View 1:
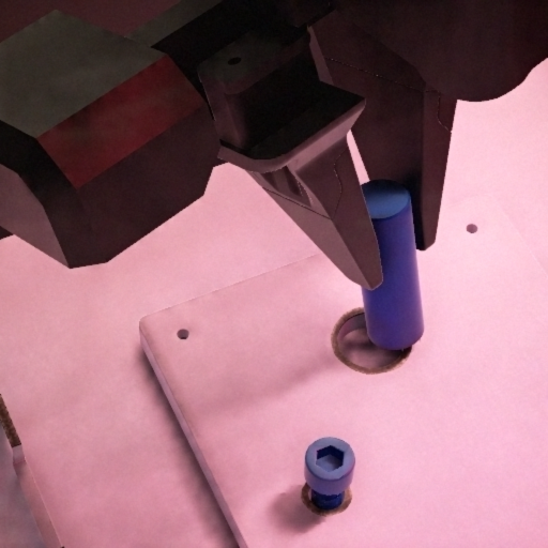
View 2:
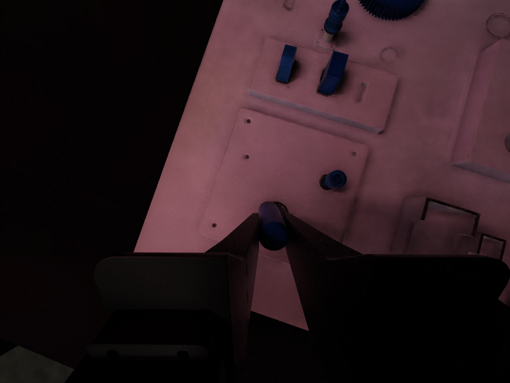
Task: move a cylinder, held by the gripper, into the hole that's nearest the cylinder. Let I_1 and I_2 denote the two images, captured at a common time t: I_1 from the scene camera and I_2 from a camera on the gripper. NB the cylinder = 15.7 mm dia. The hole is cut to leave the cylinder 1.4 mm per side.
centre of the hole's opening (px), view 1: (371, 339)
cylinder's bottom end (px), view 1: (396, 330)
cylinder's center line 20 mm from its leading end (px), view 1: (389, 279)
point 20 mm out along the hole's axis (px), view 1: (376, 298)
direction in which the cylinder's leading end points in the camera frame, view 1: [0.14, 0.70, 0.70]
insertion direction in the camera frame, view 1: [-0.01, 0.58, 0.81]
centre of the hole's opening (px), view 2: (275, 215)
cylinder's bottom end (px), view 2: (268, 210)
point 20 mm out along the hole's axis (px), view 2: (278, 217)
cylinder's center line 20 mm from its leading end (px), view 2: (270, 218)
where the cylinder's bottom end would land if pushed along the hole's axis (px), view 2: (268, 210)
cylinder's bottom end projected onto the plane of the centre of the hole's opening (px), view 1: (395, 336)
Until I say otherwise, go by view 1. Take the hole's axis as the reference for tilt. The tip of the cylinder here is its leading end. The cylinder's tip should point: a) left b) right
a
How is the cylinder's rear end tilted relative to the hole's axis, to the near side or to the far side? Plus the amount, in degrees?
far side, 8°
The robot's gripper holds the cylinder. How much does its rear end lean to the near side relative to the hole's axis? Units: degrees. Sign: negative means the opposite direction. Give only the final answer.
-8
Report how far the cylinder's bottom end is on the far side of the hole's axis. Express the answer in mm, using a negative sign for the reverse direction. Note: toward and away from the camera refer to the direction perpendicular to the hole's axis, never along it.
+2.1
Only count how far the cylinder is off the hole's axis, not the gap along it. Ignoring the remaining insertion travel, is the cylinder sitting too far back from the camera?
Yes.
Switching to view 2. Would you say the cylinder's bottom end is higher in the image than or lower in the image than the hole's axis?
higher
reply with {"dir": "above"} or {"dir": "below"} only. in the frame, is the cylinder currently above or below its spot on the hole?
{"dir": "above"}
